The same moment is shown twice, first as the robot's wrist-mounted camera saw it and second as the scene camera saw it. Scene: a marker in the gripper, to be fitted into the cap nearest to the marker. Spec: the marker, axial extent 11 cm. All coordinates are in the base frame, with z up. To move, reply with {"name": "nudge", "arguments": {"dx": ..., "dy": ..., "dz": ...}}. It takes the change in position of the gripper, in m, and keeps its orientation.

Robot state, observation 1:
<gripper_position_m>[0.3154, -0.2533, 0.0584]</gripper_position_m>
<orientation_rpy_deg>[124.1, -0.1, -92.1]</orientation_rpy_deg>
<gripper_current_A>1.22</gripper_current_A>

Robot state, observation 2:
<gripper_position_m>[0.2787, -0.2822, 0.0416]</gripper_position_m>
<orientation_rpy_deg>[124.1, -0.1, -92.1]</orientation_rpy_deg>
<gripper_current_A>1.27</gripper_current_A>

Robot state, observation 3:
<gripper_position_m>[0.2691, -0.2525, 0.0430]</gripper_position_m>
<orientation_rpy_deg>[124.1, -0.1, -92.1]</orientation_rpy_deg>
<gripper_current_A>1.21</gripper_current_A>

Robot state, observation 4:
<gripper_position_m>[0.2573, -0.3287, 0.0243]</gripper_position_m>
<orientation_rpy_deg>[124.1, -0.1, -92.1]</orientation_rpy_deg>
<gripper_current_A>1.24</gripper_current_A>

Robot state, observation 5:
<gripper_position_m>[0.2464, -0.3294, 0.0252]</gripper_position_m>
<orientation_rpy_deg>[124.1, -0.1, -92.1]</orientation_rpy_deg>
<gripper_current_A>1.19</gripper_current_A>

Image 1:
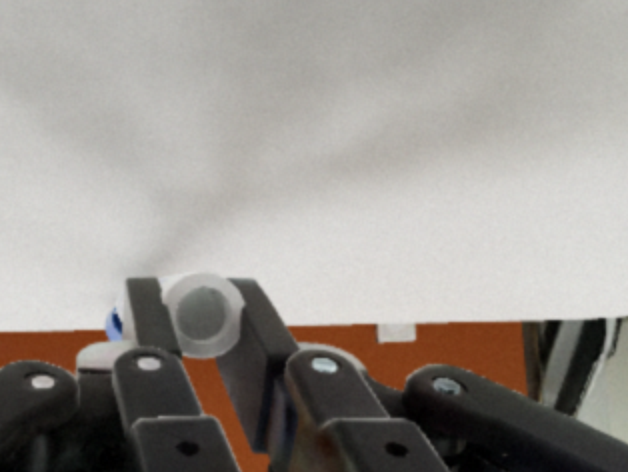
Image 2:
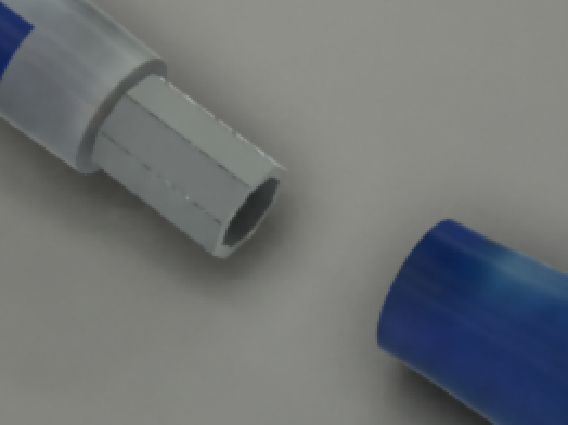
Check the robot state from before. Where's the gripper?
[0.2464, -0.3294, 0.0252]
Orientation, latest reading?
[124.1, -0.1, -92.1]
